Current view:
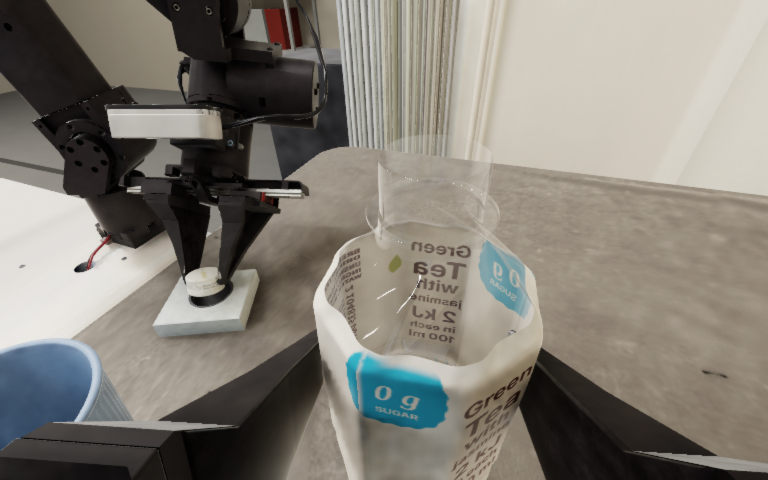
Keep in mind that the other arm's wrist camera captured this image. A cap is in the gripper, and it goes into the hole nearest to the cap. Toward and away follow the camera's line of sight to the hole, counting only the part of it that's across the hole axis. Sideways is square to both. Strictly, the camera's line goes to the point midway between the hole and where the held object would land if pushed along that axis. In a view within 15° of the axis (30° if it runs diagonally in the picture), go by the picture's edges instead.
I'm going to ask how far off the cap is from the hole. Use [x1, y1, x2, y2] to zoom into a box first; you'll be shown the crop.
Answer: [150, 230, 250, 330]
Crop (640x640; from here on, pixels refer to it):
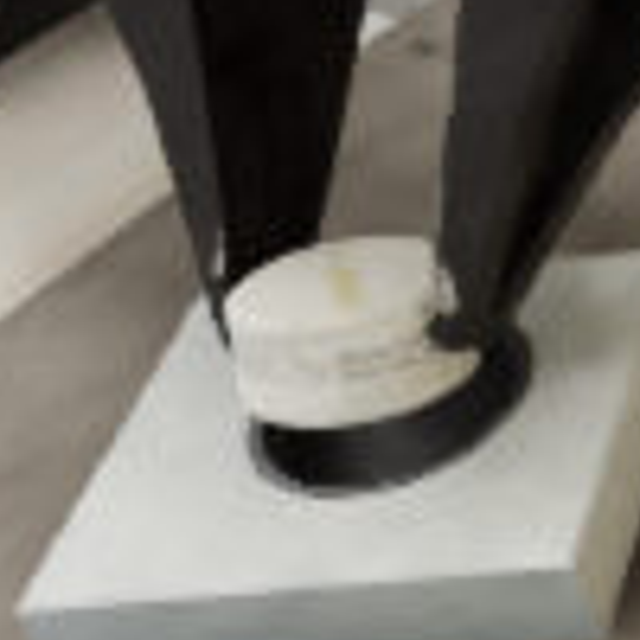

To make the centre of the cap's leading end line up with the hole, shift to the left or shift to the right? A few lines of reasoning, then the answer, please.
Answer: Lower end at (363, 374), hole at (392, 397)
Gap along the axis ≈ 5.1 mm
Pushed straight in, it lands at (375, 400)
Its miss has a component of 16.6 px to the left
Scale that way ≈ 7.87 px/mm
Offset = 16.6 / 7.87 = 2.1 mm
=> Right

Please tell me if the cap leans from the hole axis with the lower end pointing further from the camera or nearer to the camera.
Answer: Nearer

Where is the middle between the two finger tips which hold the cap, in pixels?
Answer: (360, 347)

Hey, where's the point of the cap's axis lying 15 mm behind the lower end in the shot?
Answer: (346, 279)

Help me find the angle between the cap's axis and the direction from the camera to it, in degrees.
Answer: 65°

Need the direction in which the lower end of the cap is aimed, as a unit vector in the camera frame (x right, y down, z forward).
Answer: [-0.02, 0.94, 0.35]

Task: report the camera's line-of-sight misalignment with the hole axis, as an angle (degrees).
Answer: 52°
